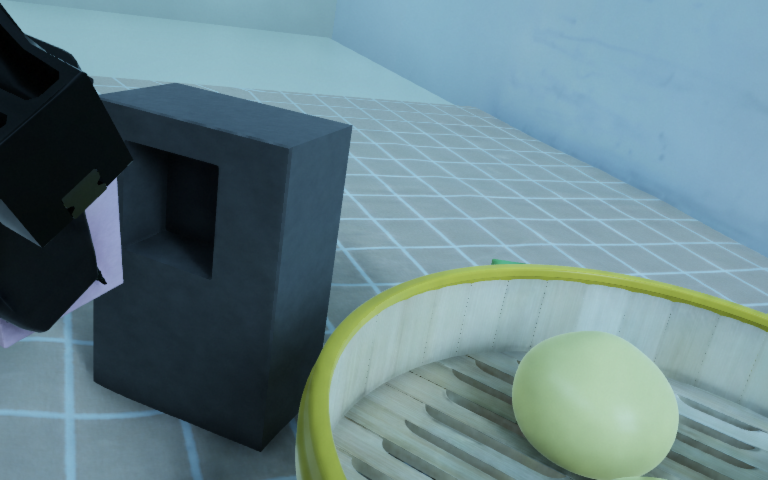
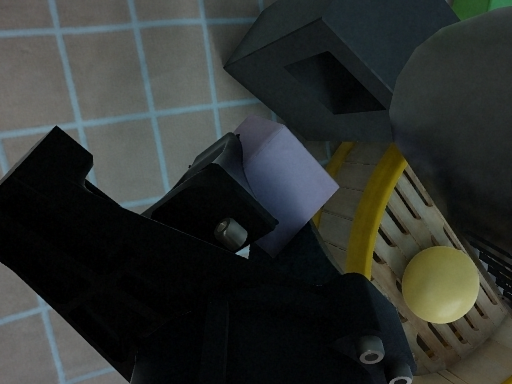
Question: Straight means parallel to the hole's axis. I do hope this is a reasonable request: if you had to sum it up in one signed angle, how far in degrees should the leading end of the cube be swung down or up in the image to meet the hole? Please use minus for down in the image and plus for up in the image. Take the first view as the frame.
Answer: -3°

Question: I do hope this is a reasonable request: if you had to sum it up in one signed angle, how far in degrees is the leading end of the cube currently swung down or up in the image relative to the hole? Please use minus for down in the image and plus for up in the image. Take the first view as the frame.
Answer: +3°

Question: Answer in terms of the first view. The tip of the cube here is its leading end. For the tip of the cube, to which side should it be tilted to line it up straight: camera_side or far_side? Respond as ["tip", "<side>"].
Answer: ["tip", "far_side"]

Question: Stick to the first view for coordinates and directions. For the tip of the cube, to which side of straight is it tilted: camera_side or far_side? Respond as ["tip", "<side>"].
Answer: ["tip", "camera_side"]

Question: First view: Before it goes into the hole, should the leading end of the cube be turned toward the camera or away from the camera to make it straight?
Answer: away

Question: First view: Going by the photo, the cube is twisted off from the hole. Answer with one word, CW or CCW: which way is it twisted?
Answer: CW

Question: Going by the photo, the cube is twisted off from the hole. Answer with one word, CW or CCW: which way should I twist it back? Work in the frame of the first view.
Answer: CCW

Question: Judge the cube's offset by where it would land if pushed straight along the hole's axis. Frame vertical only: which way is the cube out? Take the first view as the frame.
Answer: Toward the top
